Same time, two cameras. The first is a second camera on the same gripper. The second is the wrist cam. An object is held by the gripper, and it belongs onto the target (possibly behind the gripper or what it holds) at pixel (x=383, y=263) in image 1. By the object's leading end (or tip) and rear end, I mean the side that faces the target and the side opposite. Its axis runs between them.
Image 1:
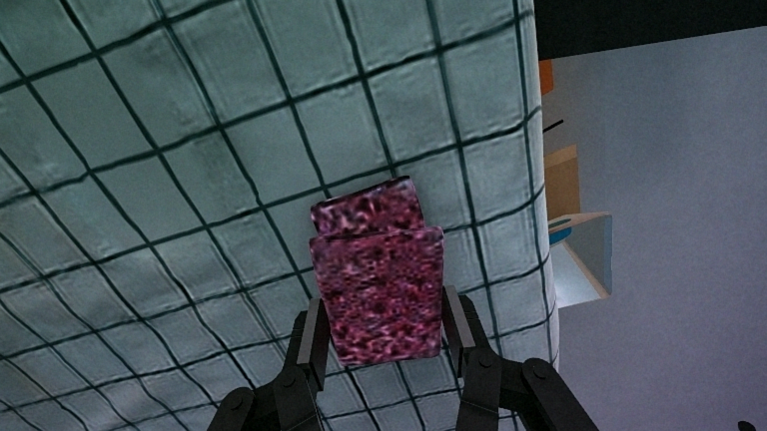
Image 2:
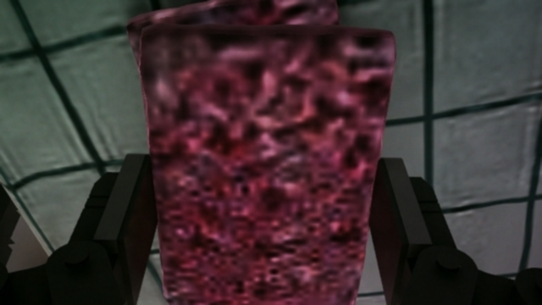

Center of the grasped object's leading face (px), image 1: (384, 302)
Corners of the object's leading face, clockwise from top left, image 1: (307, 235), (443, 222), (440, 350), (340, 360)
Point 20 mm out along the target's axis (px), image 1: (384, 283)
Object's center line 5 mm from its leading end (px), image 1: (384, 309)
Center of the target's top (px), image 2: (259, 137)
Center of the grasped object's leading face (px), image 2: (263, 182)
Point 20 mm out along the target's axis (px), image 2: (259, 180)
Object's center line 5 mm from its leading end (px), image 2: (263, 193)
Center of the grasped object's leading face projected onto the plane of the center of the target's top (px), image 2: (263, 122)
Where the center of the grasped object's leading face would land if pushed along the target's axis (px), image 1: (383, 272)

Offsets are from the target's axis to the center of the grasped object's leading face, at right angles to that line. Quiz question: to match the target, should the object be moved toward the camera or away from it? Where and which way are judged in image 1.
Toward it

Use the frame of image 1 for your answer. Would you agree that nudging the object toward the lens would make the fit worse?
No

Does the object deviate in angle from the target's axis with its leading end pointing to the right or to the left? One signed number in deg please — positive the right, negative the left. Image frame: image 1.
-1

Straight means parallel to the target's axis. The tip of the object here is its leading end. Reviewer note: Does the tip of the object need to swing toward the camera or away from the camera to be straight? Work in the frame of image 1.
The tip needs to swing 8° away from the camera.

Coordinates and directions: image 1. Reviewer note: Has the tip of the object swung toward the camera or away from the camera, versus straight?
The tip has swung 8° toward the camera.

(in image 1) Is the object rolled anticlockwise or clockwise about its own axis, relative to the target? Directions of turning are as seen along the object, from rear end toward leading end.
Clockwise

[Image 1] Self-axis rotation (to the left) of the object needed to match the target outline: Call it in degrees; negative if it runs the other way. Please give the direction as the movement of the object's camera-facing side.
12

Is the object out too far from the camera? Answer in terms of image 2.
No
